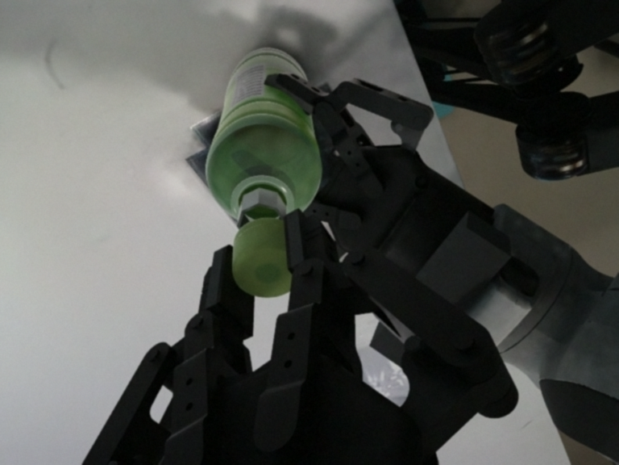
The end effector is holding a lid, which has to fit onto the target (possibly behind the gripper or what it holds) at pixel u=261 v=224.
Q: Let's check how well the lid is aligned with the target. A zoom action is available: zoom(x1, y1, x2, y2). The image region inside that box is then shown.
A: zoom(190, 130, 370, 310)
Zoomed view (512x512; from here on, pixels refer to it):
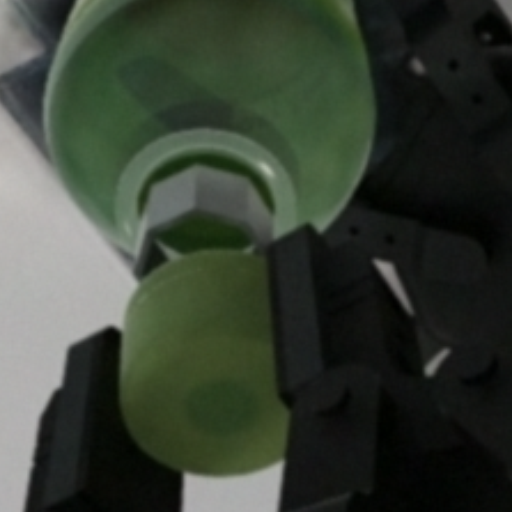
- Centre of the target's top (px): (203, 268)
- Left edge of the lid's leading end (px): (123, 327)
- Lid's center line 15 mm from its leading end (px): (221, 394)
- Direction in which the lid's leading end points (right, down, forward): [-0.08, -0.59, 0.80]
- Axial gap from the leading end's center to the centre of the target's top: 27.2 mm
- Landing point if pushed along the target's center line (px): (223, 233)
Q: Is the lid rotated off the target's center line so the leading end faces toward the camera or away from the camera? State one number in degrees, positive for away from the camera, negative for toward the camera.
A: -1
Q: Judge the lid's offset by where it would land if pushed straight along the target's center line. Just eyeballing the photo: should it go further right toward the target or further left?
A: It should go further left.
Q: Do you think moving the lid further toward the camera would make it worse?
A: Yes
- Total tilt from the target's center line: 2°
